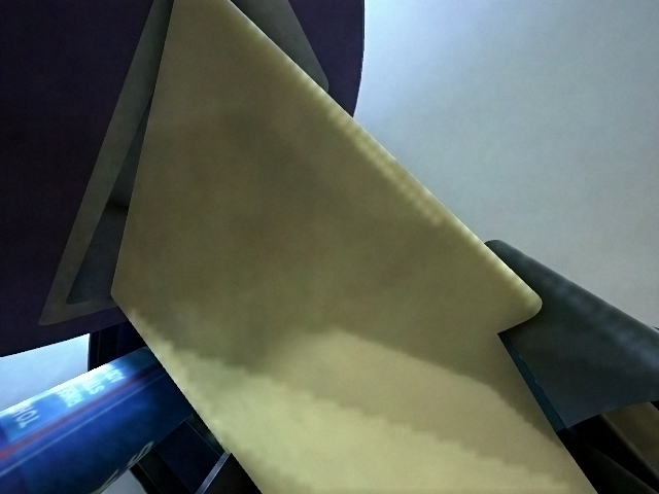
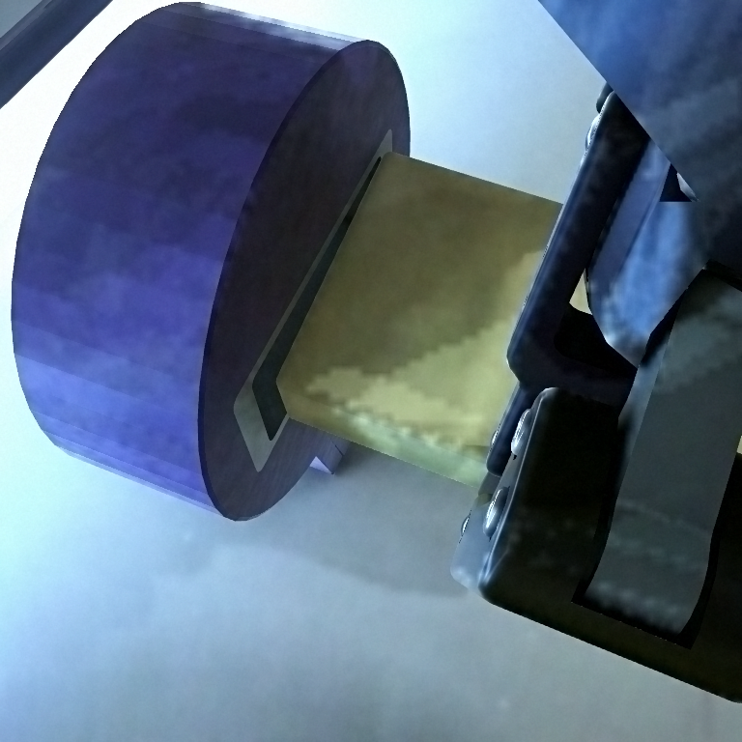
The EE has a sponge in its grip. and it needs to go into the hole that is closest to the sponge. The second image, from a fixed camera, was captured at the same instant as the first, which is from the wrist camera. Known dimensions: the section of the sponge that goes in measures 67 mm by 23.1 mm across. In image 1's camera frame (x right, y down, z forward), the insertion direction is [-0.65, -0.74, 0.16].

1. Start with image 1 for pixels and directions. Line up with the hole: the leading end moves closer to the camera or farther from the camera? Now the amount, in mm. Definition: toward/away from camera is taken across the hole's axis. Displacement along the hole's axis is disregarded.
3.4 mm farther
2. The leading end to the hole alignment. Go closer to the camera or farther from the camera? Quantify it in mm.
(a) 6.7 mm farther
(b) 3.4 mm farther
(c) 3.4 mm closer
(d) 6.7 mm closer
b
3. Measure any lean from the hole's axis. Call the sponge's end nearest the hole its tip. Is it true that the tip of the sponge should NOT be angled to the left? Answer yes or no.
yes
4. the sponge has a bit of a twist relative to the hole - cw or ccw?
ccw
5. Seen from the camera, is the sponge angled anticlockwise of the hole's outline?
Yes
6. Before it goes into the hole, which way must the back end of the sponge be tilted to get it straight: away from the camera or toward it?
The back end must be tilted 2° toward the camera.
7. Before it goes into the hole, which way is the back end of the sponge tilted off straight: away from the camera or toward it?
The back end is tilted 2° away from the camera.
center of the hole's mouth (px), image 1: (189, 203)
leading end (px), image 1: (191, 195)
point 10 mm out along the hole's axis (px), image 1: (211, 233)
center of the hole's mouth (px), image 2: (327, 294)
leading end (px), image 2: (335, 281)
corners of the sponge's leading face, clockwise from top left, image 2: (385, 146), (386, 201), (285, 418), (271, 382)
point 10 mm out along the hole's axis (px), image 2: (365, 306)
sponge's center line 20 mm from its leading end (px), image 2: (412, 307)
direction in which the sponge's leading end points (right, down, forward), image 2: [-0.93, -0.33, 0.17]
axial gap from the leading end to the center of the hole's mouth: 0.9 mm
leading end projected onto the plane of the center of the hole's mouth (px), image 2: (332, 280)
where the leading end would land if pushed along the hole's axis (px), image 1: (189, 192)
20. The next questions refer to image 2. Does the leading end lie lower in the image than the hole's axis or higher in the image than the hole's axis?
higher
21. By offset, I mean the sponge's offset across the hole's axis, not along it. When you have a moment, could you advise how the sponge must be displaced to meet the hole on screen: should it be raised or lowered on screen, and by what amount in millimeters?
Lowered, 3.6 mm
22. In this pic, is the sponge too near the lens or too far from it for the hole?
Too far
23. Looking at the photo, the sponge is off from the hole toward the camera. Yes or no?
No
